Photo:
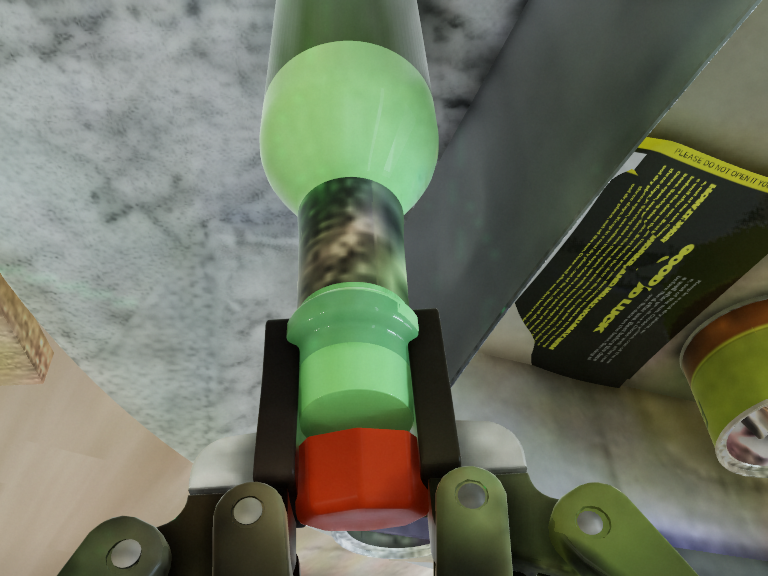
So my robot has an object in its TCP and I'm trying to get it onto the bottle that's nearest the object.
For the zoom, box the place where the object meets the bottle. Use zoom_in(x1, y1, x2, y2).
zoom_in(250, 330, 480, 560)
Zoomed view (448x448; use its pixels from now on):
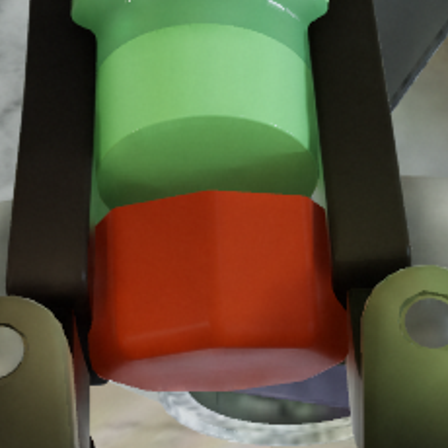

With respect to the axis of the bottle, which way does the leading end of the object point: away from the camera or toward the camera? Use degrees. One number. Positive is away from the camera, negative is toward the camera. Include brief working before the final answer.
If it were straight, the object would be seen about 58° from end-on
It's seen about 74° from end-on
Its tail end leans 74 - 58 = 16° away from the camera, so its leading end points toward the camera
Final answer: -16

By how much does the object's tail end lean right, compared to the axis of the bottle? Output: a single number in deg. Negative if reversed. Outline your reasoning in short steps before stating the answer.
Leading end at [213, 227]
10 mm back along its center line: [219, 332]
If it were straight, that would be at [216, 322]
The difference has a component of 3.1 px right
At about 10.82 px/mm, that's 3.1 / 10.82 = 0.3 mm
Its tail end leans asin(0.3 / 10) = 2° that way, so its leading end points left
Final answer: 2

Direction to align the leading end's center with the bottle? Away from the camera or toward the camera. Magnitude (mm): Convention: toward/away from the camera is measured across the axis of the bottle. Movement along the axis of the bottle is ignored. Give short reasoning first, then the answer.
Leading end at [213, 227], bottle at [207, 181]
Gap along the axis ≈ 3.7 mm
Pushed straight on, it lands at [212, 195]
Its miss has a component of 13.7 px away from the camera
Scale that way ≈ 5.71 px/mm
Offset = 13.7 / 5.71 = 2.4 mm
Final answer: Toward, 2.4 mm

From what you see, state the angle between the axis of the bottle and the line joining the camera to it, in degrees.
57°

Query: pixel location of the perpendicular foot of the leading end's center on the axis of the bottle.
[208, 214]
